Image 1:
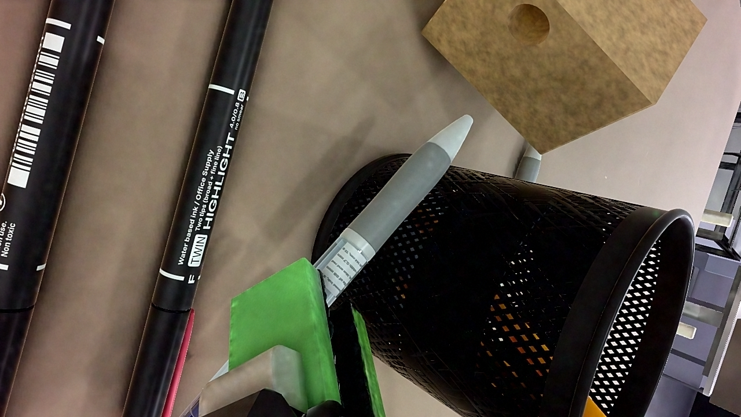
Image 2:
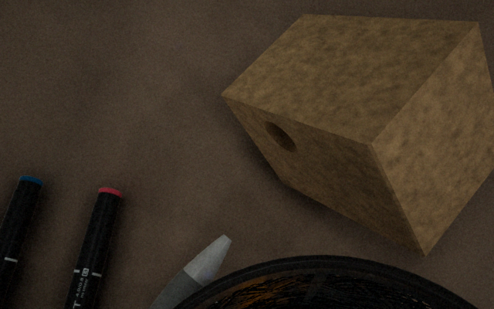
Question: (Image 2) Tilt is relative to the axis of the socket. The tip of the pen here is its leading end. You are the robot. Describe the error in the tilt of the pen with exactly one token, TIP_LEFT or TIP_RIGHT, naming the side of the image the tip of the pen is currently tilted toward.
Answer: TIP_LEFT
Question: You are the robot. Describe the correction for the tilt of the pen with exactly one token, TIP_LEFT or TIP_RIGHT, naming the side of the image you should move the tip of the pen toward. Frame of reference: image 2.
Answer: TIP_RIGHT
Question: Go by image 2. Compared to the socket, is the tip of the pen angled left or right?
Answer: Left.
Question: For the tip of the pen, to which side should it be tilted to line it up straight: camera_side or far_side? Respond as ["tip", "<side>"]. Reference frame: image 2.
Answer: ["tip", "far_side"]
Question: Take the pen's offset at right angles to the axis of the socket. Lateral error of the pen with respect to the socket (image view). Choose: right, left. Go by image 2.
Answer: Right
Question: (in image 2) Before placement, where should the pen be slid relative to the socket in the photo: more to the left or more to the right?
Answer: It should be slid more to the left.
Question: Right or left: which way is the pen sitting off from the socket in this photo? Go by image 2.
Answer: right
